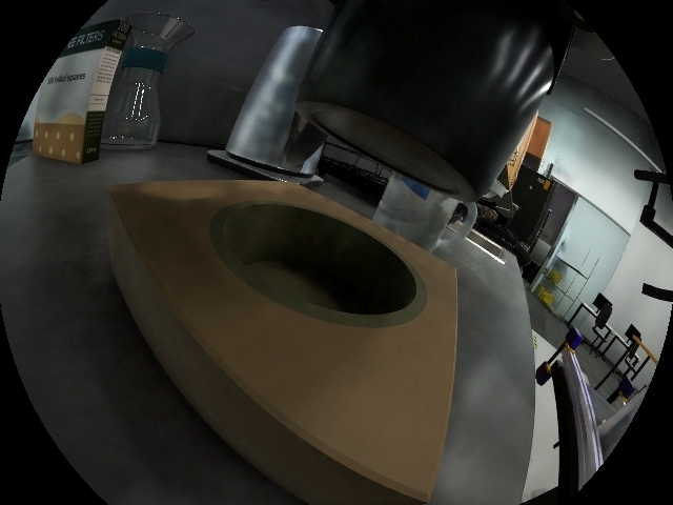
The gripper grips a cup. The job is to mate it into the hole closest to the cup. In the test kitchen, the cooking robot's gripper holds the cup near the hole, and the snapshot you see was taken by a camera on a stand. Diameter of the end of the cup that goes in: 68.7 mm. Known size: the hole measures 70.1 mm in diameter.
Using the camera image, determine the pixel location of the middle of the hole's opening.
(326, 243)
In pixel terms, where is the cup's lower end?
(385, 153)
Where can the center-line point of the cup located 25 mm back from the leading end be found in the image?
(419, 88)
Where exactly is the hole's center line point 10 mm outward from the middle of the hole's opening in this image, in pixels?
(336, 218)
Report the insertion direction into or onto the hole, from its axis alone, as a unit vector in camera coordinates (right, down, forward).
[-0.35, 0.85, 0.39]
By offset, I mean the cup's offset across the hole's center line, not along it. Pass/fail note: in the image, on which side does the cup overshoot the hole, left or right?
Right
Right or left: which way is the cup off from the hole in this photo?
It's off to the right.
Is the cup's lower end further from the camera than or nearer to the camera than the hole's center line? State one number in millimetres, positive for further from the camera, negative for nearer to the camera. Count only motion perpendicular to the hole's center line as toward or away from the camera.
-4.9
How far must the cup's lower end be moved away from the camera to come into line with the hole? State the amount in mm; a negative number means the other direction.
4.9
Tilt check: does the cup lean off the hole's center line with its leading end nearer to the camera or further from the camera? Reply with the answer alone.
nearer
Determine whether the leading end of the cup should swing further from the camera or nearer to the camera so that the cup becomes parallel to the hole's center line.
further
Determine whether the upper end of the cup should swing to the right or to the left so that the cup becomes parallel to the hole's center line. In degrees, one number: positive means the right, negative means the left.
-5
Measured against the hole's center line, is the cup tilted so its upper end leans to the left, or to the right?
right
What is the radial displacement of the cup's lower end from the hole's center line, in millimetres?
8.0
